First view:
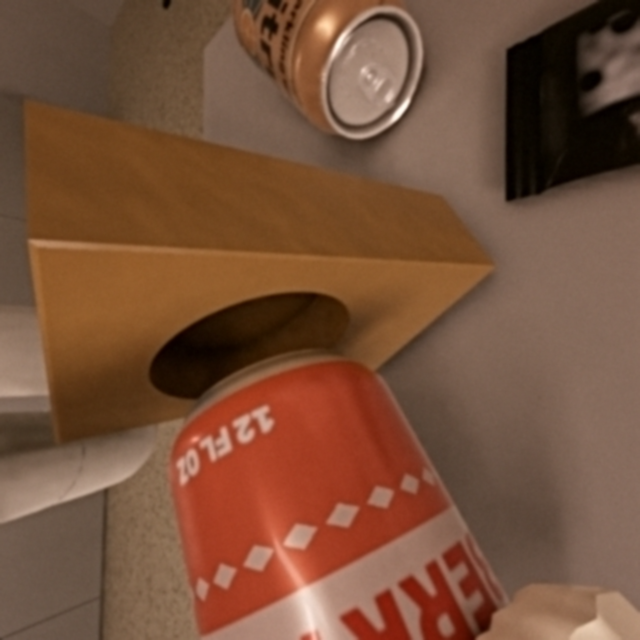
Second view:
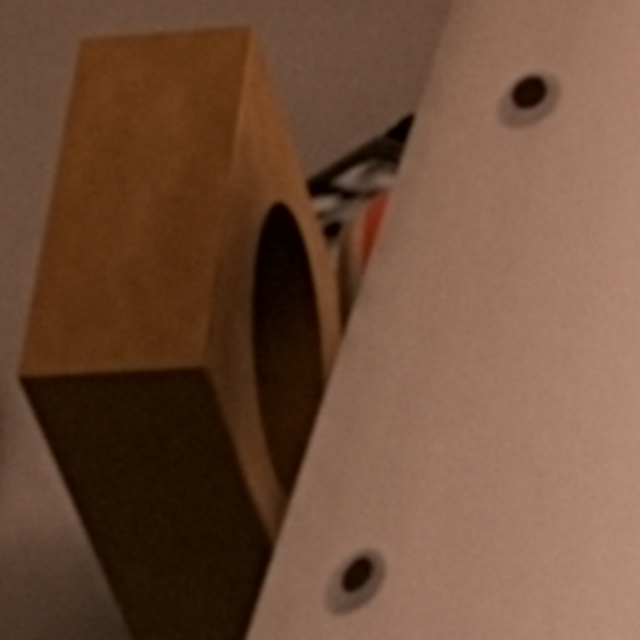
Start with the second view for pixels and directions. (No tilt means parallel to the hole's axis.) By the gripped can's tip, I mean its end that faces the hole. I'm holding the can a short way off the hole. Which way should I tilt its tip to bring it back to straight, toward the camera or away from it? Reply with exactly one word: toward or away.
away
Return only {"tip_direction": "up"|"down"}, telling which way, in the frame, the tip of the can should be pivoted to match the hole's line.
{"tip_direction": "up"}
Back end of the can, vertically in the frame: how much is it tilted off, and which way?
4°, up
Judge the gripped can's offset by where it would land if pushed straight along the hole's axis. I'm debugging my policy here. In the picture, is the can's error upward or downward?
Upward
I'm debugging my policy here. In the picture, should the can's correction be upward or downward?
Downward
